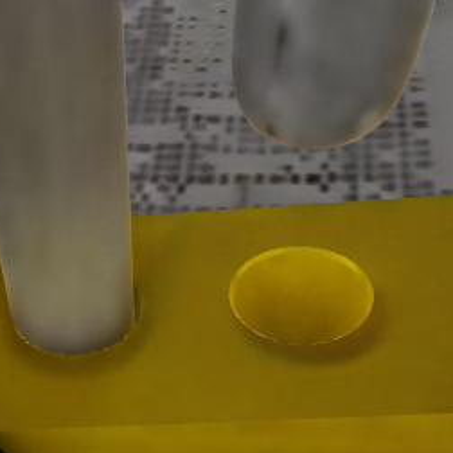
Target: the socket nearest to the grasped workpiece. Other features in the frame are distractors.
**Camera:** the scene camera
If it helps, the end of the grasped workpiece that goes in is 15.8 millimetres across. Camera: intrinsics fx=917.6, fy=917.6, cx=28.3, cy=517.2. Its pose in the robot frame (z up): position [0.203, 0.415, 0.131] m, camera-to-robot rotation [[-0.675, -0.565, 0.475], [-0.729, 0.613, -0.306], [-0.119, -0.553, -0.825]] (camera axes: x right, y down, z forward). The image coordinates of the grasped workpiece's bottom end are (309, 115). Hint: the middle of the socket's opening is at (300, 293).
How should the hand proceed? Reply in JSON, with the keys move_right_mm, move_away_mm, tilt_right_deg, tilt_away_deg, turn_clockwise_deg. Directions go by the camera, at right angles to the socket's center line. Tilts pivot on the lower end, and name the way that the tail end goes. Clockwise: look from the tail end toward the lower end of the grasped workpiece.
{"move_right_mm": 1.9, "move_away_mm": 6.3, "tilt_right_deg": -3, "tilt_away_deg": 0, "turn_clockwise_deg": 0}

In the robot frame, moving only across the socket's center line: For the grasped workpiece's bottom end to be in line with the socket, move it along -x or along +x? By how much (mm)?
+x, 1.7 mm

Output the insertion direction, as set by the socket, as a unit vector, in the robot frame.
[0.00, 0.00, -1.00]

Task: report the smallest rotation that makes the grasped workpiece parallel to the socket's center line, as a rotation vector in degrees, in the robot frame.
[-1, 3, 0]
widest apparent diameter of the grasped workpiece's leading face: 144 px
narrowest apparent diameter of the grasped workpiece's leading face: 85 px
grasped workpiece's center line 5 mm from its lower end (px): (319, 64)
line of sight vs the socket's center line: 47°
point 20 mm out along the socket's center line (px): (324, 147)
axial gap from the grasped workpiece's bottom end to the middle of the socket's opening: 27.7 mm
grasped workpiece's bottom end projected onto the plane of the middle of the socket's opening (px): (278, 329)
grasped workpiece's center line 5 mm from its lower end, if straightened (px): (316, 64)
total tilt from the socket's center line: 3°
